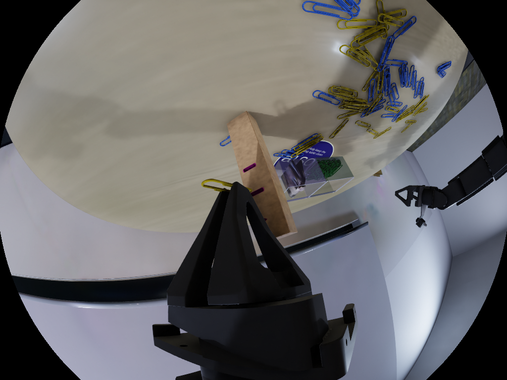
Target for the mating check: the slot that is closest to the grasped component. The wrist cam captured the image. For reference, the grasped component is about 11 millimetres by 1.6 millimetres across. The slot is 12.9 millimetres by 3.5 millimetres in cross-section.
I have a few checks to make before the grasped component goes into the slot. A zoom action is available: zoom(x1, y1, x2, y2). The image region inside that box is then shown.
zoom(190, 120, 290, 220)
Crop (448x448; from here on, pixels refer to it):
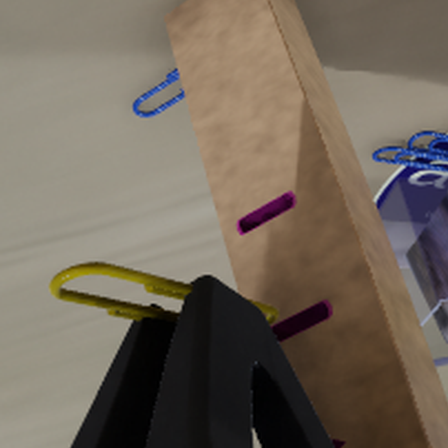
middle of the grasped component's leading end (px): (264, 324)
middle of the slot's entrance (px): (299, 322)
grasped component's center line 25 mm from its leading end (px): (177, 306)
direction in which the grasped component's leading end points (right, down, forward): [0.50, 0.12, 0.86]
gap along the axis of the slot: 11.1 mm
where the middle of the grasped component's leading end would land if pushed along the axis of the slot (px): (295, 336)
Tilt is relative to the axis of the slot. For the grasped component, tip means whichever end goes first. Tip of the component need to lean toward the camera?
Yes
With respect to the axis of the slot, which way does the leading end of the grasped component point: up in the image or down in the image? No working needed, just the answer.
up
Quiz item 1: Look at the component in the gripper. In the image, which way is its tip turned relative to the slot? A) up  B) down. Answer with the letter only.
A
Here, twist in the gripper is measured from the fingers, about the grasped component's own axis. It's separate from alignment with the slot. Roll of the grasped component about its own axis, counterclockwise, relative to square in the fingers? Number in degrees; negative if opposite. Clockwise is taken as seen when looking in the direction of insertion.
0
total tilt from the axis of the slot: 5°
